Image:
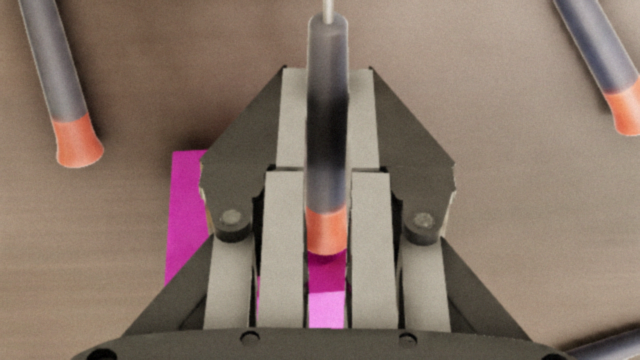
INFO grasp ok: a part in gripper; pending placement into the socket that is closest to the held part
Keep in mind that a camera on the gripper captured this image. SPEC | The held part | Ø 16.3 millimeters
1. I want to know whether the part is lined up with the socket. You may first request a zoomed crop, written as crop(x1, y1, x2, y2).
crop(180, 110, 410, 340)
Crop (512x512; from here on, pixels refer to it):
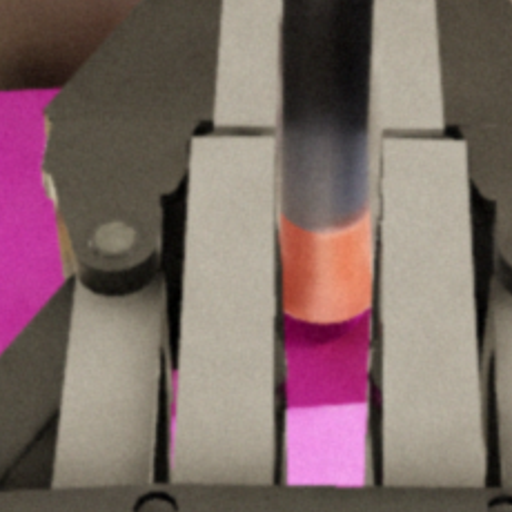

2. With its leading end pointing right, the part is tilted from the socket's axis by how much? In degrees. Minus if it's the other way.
1

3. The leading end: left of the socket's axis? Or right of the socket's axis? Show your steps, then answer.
Leading end at (323,277), socket at (299,300)
Gap along the axis ≈ 3.9 mm
Pushed straight in, it lands at (323,298)
Its miss has a component of 24.0 px right
Scale that way ≈ 7.28 px/mm
Offset = 24.0 / 7.28 = 3.3 mm
Answer: right

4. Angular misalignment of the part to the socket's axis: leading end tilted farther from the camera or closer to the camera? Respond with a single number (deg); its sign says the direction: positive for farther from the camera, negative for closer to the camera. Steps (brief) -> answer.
If it were straight, the part would be seen about 47° from end-on
It's seen about 37° from end-on
Its rear end leans 47 - 37 = 10° closer to the camera, so its leading end points farther from the camera
Answer: 10

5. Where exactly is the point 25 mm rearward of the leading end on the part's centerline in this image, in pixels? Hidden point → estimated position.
(325,157)

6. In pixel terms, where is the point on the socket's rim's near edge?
(297,347)

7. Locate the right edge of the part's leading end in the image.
(384,278)

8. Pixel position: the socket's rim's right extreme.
(364,301)

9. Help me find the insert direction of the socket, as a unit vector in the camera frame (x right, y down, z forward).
[-0.01, 0.78, 0.63]

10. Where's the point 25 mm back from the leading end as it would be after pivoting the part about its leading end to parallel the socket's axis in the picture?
(327,133)

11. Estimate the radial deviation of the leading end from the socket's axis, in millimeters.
3.3
